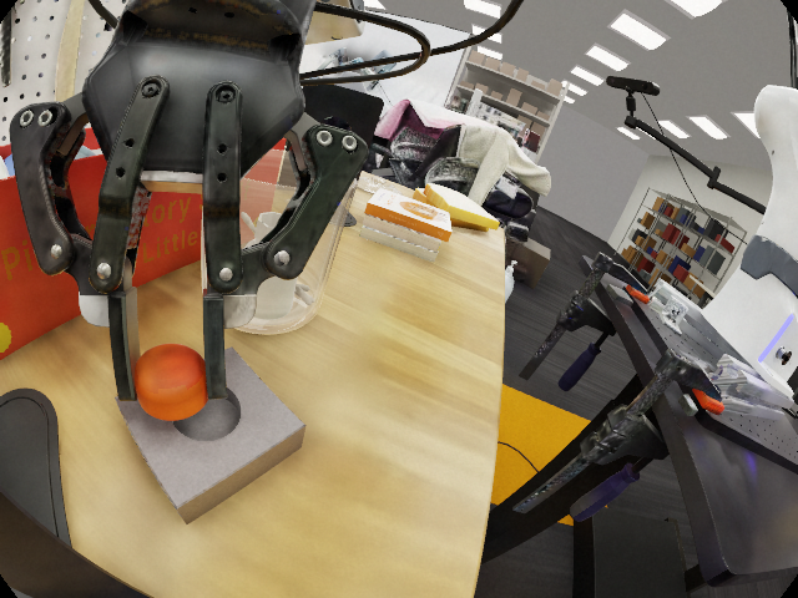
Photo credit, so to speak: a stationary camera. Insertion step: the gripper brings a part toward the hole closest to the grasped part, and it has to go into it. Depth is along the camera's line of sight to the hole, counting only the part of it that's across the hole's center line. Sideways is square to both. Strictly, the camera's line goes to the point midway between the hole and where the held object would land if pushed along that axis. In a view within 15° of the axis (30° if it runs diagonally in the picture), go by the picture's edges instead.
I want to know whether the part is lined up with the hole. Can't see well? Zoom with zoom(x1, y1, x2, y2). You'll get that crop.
zoom(60, 310, 290, 540)
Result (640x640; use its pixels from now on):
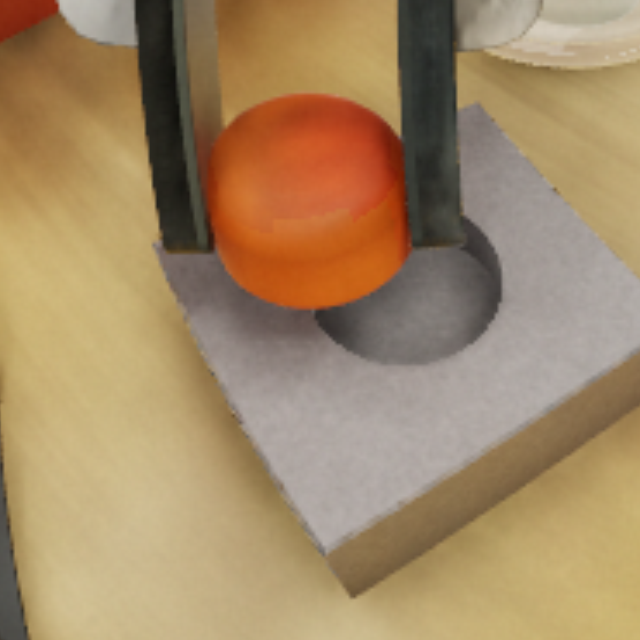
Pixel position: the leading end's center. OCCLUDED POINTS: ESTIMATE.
(316, 229)
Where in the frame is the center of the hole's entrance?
(403, 276)
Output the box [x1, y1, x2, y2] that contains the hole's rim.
[304, 197, 502, 365]
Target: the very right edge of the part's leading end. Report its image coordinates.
(416, 214)
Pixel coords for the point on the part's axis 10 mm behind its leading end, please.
(305, 174)
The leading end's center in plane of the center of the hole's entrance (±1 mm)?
No
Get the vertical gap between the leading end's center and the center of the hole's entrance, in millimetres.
13.8
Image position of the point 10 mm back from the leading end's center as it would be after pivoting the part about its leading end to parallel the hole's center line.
(306, 180)
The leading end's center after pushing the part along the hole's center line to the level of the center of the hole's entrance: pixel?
(330, 288)
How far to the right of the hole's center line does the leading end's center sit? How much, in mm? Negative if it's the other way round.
-11.6
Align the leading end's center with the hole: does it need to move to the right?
Yes
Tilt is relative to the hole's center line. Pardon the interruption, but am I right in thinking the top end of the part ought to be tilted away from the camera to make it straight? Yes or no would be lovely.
No
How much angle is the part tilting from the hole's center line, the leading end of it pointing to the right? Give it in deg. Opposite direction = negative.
0
